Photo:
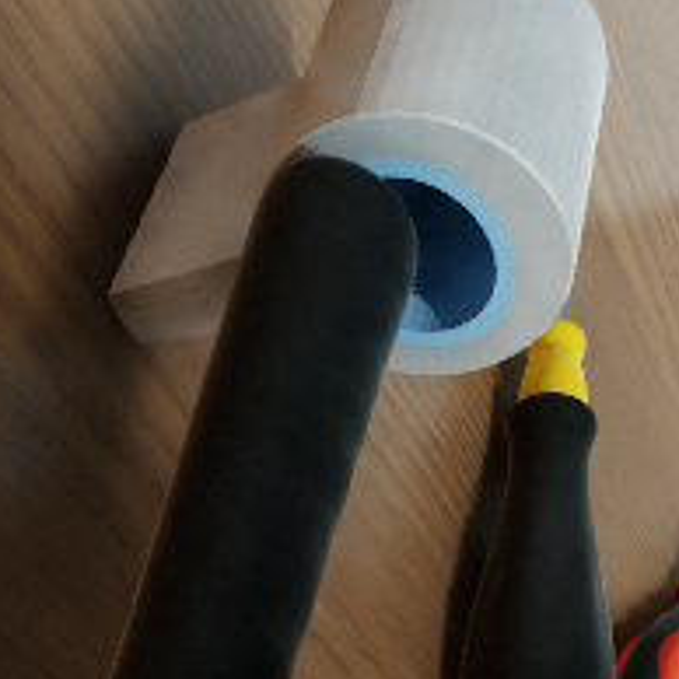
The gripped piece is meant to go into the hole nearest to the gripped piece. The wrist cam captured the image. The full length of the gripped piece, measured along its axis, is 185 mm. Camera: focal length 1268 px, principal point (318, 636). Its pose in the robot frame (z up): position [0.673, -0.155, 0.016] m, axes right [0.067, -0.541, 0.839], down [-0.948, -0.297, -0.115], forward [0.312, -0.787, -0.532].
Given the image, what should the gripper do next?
Shift the gripped piece 8 mm right and 4 mm away from the camera. Then slide it straight in.
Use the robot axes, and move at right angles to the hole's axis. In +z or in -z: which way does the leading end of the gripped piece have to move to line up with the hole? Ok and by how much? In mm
+z, 3 mm
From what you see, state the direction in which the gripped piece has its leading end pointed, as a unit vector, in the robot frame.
[0.96, -0.26, 0.01]
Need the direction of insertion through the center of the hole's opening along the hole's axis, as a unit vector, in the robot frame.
[0.96, -0.28, 0.00]
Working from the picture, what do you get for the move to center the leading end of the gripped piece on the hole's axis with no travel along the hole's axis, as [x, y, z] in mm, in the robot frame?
[-2.3, -7.8, 3.4]
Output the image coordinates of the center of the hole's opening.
(409, 259)
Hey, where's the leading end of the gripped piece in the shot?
(345, 213)
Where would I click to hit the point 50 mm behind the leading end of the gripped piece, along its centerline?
(226, 600)
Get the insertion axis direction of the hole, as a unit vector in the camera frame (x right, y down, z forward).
[0.22, -0.82, 0.52]
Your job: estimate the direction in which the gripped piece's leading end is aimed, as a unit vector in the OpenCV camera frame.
[0.22, -0.84, 0.50]
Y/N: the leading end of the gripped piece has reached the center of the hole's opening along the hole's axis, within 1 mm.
Yes
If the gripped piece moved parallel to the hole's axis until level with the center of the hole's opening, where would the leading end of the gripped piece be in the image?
(346, 210)
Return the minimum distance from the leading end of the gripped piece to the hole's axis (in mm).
9 mm
